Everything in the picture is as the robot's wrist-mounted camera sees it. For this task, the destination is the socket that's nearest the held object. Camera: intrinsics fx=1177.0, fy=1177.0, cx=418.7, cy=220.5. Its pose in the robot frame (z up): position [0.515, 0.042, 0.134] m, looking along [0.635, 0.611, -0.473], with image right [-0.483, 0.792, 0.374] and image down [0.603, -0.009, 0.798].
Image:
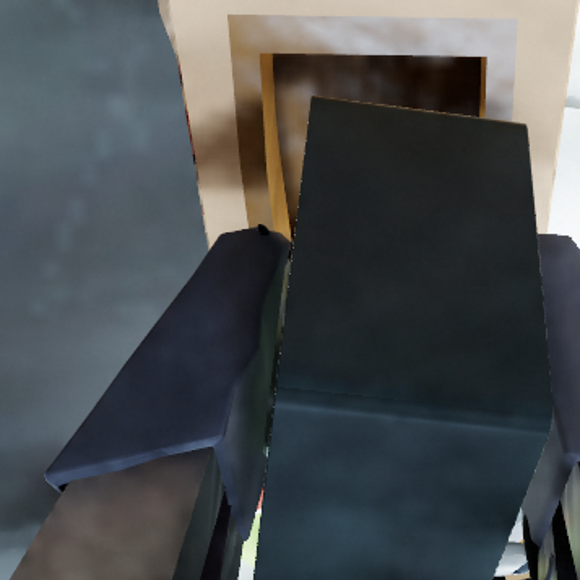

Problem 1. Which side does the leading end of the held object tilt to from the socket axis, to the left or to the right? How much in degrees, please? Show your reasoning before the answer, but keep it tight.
Leading end at [393, 236]
30 mm back along its center line: [385, 472]
If it were straight, that would be at [387, 481]
The difference has a component of 2.4 px to the left
At about 11.23 px/mm, that's 2.4 / 11.23 = 0.2 mm
Its tail end leans asin(0.2 / 30) = 0° that way
Answer: 0°
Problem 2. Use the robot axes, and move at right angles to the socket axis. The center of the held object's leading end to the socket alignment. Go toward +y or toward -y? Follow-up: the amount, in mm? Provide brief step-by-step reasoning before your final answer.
Move to the right ≈ -2.1 mm, along [-0.44, 0.81, 0.39]
Move away from the viewer ≈ -1.6 mm, along [0.90, 0.40, 0.19]
y: -2.1 × 0.81 + -1.6 × 0.4 = -2.3 mm
Answer: -y, 2.3 mm
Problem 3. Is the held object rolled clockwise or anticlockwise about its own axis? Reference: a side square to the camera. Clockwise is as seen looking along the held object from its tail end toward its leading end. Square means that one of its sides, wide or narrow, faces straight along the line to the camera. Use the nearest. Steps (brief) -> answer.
Across its leading end, its midline runs from [295, 224] to [489, 247]
Square to the camera, that would run from [295, 232] to [490, 239]
So it's rolled about 7° clockwise
Answer: Clockwise
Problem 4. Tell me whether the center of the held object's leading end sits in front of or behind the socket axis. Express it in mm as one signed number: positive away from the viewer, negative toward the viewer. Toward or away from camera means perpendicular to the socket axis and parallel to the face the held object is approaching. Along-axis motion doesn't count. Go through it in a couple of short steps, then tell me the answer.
Leading end at [393, 236], socket at [375, 192]
Gap along the axis ≈ 4.9 mm
Pushed straight in, it lands at [394, 203]
Its miss has a component of 10.0 px away from the viewer
Scale that way ≈ 6.42 px/mm
Offset = 10.0 / 6.42 = 1.6 mm
Answer: 1.6
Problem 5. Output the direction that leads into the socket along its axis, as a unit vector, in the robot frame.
[0.00, 0.43, -0.90]
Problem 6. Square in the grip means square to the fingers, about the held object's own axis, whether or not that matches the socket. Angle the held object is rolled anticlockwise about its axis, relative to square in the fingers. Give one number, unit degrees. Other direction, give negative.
-7
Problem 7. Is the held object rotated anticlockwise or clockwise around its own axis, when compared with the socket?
Clockwise
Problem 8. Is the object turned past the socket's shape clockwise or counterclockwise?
clockwise
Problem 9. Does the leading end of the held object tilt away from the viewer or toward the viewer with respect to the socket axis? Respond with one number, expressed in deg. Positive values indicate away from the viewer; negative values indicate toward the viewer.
3
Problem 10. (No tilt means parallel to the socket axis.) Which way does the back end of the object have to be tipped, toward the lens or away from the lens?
Away from the lens
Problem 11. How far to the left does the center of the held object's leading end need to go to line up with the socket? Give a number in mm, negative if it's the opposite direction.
2.1
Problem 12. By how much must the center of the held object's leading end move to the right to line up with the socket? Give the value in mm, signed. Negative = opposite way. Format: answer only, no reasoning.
-2.1
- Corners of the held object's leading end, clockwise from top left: [311, 87], [526, 115], [458, 355], [282, 336]
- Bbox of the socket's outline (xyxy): [254, 53, 492, 305]
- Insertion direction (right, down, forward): [0.00, -0.72, 0.69]
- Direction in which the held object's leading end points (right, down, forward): [0.01, -0.69, 0.73]
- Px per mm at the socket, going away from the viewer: 6.5
